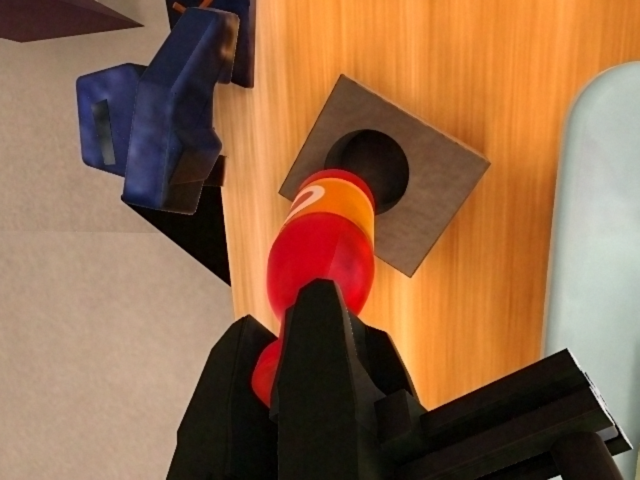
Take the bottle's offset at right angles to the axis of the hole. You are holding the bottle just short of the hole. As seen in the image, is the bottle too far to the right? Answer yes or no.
No

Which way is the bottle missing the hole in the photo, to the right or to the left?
It's missing it to the left.

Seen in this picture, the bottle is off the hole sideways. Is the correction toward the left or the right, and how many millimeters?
Toward the right, 10.4 mm

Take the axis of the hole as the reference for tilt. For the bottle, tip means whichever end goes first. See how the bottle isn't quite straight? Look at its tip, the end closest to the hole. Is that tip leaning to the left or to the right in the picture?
Left

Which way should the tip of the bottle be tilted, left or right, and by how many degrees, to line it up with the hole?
Right, 10 degrees

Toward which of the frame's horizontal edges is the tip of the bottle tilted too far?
Toward the top edge

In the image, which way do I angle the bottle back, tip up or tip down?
Tip down

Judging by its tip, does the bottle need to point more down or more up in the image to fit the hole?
down

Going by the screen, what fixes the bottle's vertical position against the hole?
Bring it higher
